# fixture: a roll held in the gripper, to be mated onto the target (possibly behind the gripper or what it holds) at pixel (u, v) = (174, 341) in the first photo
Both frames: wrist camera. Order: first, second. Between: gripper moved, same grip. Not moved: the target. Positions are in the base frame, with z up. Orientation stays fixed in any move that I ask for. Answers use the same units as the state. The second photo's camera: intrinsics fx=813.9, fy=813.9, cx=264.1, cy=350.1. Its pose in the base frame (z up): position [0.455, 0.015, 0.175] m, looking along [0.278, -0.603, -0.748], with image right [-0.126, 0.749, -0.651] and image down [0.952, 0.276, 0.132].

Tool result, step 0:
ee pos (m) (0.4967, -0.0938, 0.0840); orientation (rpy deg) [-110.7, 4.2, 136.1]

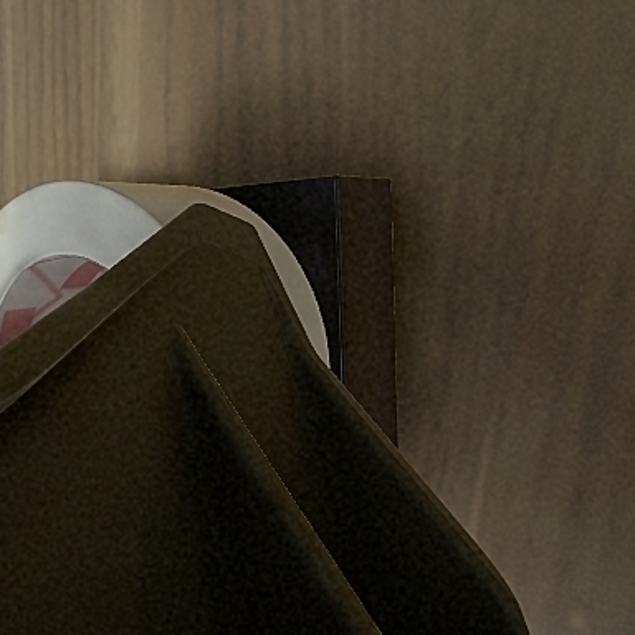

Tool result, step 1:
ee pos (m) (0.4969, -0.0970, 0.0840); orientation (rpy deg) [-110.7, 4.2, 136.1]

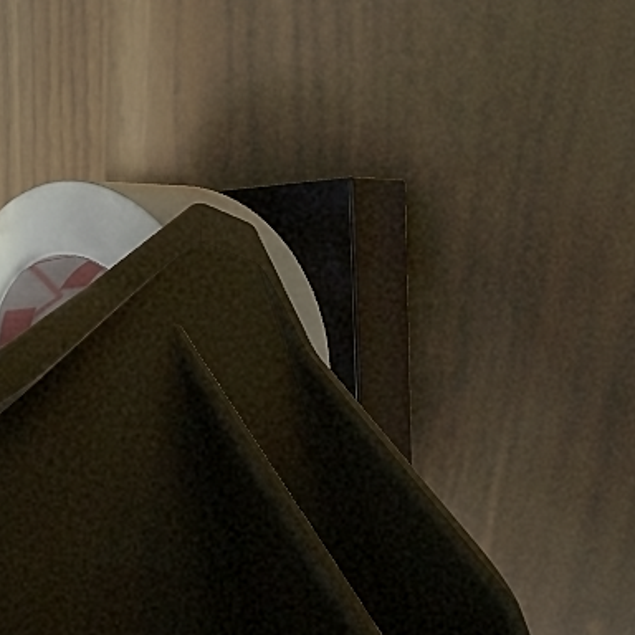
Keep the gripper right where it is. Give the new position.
(0.4969, -0.0970, 0.0840)

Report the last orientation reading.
[-110.7, 4.2, 136.1]
